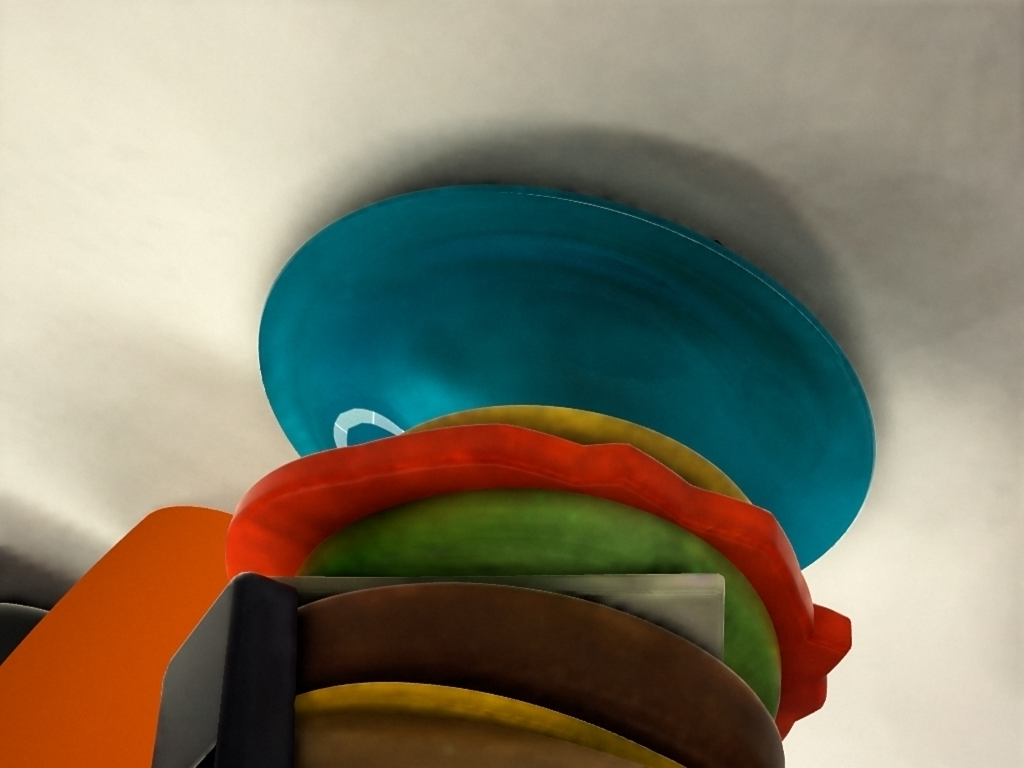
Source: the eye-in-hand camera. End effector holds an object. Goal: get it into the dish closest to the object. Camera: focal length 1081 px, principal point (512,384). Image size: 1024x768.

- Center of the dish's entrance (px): (549,439)
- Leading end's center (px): (554,533)
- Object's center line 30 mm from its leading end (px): (521,729)
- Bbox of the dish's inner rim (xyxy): [283, 220, 842, 597]
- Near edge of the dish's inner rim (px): (606,229)
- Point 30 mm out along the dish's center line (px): (501,597)
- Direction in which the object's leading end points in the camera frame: [0.17, -0.73, 0.66]
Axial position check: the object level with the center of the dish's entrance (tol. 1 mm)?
No
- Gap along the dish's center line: 20.6 mm
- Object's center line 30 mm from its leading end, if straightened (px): (500,725)
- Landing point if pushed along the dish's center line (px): (583,427)
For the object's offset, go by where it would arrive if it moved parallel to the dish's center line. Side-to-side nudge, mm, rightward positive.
-4.7 mm
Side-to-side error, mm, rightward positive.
4.7 mm
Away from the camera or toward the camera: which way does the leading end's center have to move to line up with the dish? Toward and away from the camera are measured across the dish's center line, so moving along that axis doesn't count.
Away
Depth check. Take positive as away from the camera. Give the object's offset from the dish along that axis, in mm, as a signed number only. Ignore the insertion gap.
-5.4
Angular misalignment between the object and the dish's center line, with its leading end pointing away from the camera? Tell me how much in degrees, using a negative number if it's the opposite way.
1
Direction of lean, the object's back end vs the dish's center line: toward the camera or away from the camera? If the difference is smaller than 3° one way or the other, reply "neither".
neither
